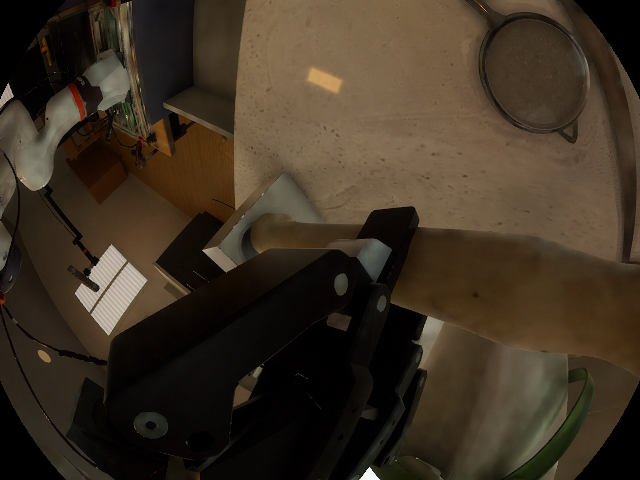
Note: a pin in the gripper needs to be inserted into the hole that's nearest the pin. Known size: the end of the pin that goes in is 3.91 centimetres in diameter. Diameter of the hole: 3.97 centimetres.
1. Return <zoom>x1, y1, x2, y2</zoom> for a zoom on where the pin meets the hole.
<zoom>210, 120, 390, 300</zoom>
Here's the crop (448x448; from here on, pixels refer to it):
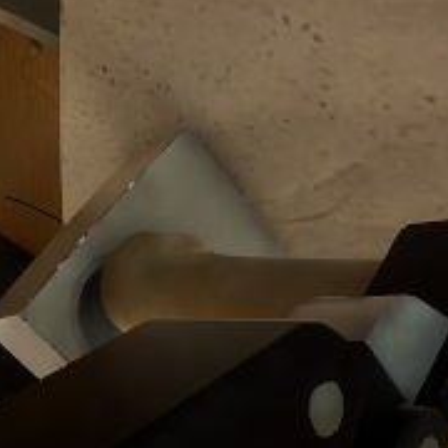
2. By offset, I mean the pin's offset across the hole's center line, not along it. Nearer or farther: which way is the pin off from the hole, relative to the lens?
Farther
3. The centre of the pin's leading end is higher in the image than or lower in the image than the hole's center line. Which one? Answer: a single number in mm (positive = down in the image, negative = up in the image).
-9.2
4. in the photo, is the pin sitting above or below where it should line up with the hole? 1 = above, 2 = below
1
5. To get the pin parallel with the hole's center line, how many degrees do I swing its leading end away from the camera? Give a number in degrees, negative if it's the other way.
-10
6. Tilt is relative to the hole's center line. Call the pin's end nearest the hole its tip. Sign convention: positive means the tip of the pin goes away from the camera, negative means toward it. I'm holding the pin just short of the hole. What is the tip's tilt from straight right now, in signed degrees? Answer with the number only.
10
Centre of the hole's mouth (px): [127, 314]
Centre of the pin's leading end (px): [148, 283]
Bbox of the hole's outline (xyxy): [77, 259, 172, 369]
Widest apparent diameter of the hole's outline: 110 px
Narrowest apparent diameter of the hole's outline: 93 px
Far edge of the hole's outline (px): [171, 304]
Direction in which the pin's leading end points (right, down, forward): [-0.59, -0.12, 0.80]
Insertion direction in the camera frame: [-0.69, 0.10, 0.71]
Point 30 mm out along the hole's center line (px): [174, 306]
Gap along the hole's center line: 5.8 mm
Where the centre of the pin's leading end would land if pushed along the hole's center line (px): [140, 285]
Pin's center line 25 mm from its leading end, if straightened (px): [188, 274]
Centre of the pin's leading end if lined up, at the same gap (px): [135, 312]
